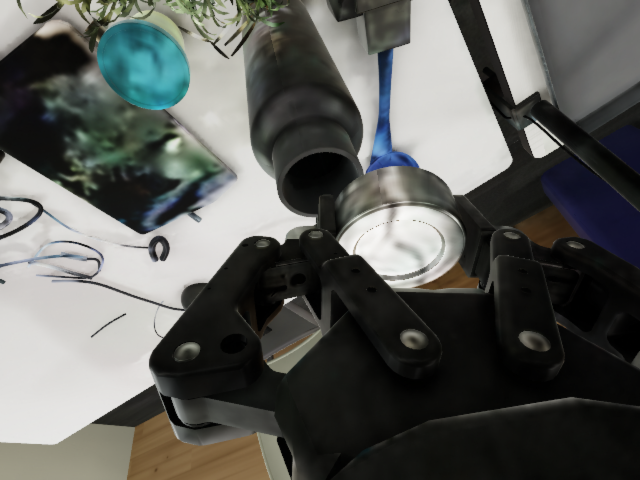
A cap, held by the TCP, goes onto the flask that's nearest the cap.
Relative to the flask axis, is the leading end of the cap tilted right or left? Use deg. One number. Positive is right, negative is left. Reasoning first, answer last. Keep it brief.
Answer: Leading end at (391, 215)
20 mm back along its center line: (397, 247)
If it were straight, that would be at (406, 247)
The difference has a component of 8.3 px left
At about 2.38 px/mm, that's 8.3 / 2.38 = 3.5 mm
Its tail end leans asin(3.5 / 20) = 10° that way, so its leading end points right
Answer: 10
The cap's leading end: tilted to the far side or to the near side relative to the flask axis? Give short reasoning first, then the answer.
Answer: If it were straight, the cap would be seen about 49° from end-on
It's seen about 44° from end-on
Its tail end leans 49 - 44 = 5° to the near side, so its leading end points to the far side
Answer: Far side
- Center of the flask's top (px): (321, 185)
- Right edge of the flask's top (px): (363, 169)
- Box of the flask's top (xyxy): [276, 147, 364, 217]
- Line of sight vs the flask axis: 40 degrees
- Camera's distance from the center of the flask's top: 19.0 cm
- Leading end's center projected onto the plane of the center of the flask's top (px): (369, 169)
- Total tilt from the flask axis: 11 degrees
